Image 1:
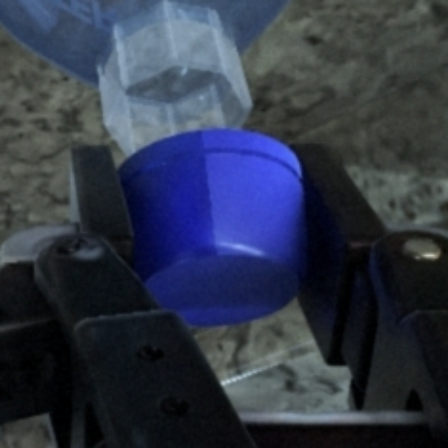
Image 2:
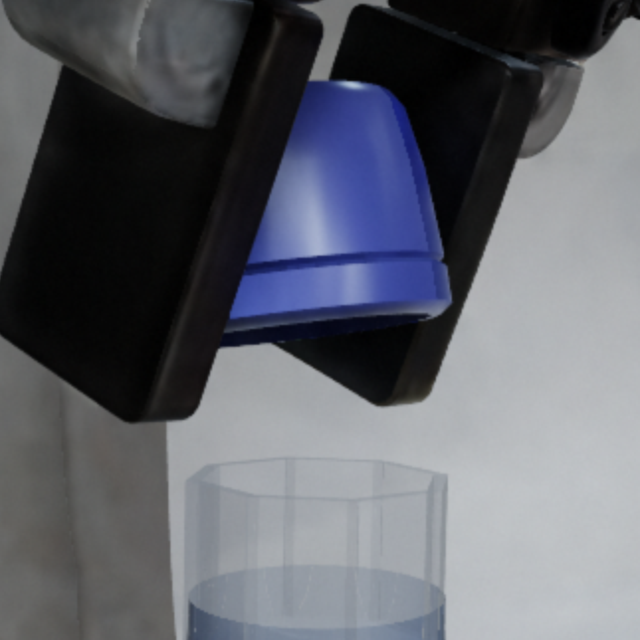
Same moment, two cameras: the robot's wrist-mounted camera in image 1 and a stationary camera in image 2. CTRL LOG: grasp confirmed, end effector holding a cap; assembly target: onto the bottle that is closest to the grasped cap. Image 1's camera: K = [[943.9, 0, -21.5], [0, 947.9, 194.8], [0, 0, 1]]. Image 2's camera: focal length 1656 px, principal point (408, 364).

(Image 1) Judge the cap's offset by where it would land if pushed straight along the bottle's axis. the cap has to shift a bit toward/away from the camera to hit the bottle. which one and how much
toward, 3 mm
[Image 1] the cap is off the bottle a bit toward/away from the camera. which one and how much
away, 3 mm
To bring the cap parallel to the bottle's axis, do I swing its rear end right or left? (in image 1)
right
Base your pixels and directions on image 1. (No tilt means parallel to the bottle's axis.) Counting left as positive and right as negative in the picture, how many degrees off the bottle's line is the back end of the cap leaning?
4°
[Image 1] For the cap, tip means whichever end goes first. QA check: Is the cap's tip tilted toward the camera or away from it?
The tip is tilted 11° toward the camera.
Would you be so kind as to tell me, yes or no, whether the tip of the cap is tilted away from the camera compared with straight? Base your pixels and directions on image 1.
No
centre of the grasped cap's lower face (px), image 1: (203, 179)
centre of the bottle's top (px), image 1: (177, 115)
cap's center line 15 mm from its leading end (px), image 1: (213, 257)
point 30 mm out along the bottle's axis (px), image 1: (202, 242)
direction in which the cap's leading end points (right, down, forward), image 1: [0.02, -0.84, 0.54]
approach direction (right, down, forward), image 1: [0.02, -0.72, 0.69]
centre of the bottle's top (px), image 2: (320, 477)
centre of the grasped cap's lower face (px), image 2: (289, 333)
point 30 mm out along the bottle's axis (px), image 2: (328, 166)
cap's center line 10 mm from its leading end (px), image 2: (276, 229)
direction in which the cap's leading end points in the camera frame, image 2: [0.12, 0.99, -0.03]
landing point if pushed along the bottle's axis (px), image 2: (286, 478)
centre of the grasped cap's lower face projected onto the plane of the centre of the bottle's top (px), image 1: (191, 124)
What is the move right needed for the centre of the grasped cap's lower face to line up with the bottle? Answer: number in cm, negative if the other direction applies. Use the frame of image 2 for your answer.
0.3
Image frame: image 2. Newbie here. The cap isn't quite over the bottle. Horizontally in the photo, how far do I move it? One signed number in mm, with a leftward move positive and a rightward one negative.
-3 mm
